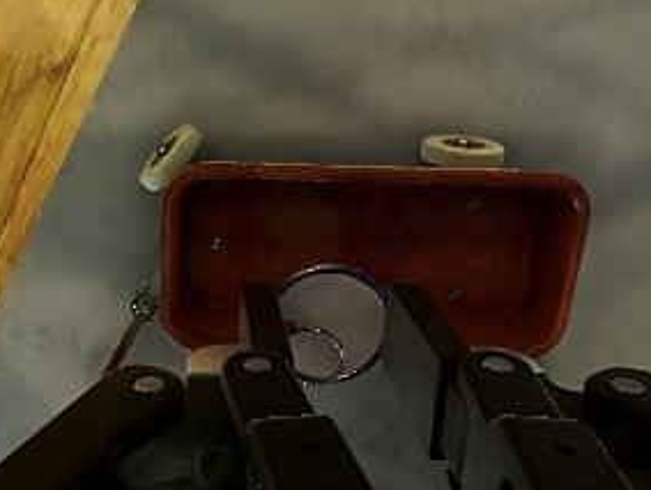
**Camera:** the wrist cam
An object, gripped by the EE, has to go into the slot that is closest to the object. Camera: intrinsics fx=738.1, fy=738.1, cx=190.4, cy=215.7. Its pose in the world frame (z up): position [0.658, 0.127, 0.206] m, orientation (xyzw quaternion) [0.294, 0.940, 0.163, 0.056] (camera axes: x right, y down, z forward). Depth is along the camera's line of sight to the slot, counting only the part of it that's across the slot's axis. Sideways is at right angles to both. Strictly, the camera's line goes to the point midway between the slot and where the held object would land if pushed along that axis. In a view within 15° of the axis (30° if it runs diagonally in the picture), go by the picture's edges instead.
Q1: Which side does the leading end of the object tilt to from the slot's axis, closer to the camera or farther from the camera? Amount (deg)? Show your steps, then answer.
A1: If it were straight, the object would be seen about 29° from end-on
It's seen about 32° from end-on
Its tail end leans 32 - 29 = 3° farther from the camera, so its leading end points closer to the camera
Final answer: Closer, 3°
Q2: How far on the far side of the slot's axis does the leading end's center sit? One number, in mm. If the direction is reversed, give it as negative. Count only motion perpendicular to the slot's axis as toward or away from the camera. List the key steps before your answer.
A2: Leading end at (321, 323), slot at (370, 269)
Gap along the axis ≈ 10.8 mm
Pushed straight in, it lands at (314, 302)
Its miss has a component of 10.3 px farther from the camera
Scale that way ≈ 3.72 px/mm
Offset = 10.3 / 3.72 = 2.8 mm
Final answer: 2.8
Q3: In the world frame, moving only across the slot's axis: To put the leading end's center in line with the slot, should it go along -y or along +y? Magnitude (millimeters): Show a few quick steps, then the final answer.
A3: Move right ≈ 15.4 mm, along [-0.98, 0.18, 0.00]
Move farther from the camera ≈ -2.8 mm, along [0.18, 0.98, 0.00]
y: 15.4 × 0.18 + -2.8 × 0.98 = 0.0 mm
Final answer: 0.0 mm
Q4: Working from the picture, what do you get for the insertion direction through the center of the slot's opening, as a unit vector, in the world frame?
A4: [0.00, 0.00, -1.00]
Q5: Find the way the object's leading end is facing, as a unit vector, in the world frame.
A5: [-0.01, -0.04, -1.00]
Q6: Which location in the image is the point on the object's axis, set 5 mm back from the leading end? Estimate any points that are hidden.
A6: (325, 334)
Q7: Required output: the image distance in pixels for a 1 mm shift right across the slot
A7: 4.2
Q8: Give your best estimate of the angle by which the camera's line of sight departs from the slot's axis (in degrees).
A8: 27°
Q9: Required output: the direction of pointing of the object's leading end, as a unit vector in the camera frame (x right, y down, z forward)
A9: [0.00, -0.38, 0.93]
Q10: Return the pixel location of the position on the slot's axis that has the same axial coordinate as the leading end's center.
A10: (381, 288)
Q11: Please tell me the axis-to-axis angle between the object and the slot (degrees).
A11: 2°
